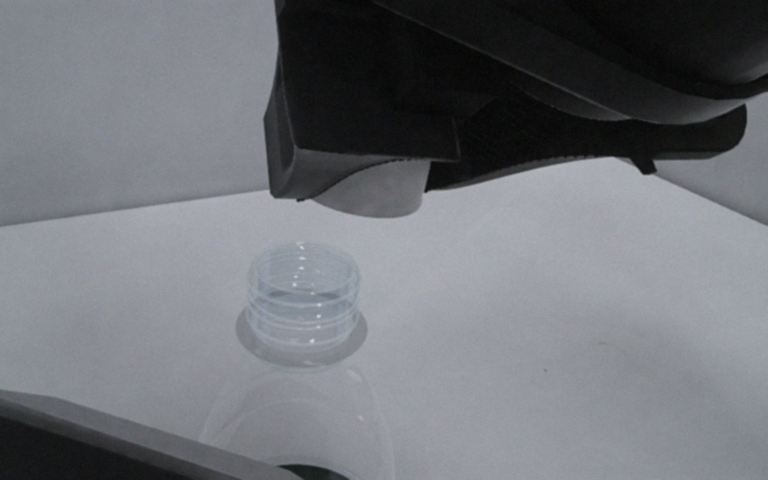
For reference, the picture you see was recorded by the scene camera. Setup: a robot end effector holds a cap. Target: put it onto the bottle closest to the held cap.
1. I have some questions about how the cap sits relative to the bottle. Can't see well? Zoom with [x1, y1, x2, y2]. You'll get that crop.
[190, 70, 520, 400]
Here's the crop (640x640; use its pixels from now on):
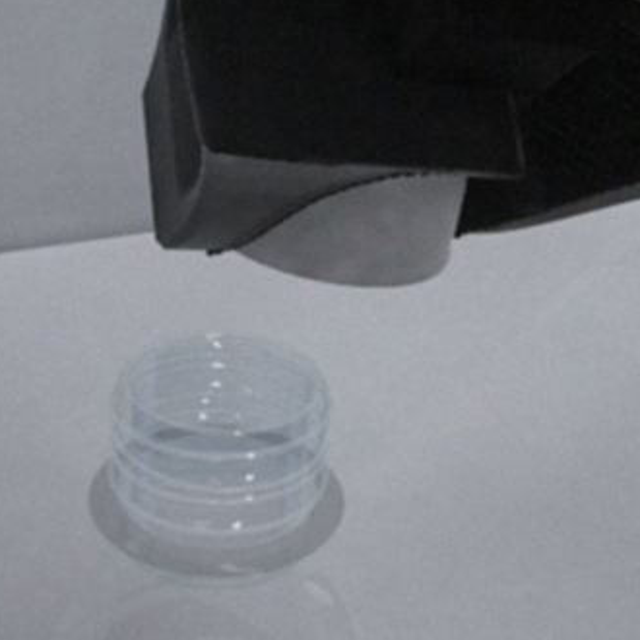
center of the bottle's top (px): [223, 376]
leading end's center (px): [327, 231]
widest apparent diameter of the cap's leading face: 250 px
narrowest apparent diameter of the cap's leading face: 93 px
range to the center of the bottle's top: 15.4 cm
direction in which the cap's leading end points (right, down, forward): [-0.20, 0.88, 0.43]
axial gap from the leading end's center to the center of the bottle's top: 14.8 mm
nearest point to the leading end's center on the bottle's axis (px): [228, 266]
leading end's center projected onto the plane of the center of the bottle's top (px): [318, 335]
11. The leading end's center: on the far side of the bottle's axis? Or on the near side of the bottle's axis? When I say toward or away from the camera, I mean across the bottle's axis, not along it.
far side
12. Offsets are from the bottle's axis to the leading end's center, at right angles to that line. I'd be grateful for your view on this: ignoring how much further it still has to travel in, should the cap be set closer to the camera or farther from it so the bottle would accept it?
closer
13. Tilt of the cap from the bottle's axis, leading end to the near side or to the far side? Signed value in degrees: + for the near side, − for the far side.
1
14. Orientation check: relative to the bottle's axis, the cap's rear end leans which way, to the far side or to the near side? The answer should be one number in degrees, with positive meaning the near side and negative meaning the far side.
-1
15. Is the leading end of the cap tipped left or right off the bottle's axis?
left
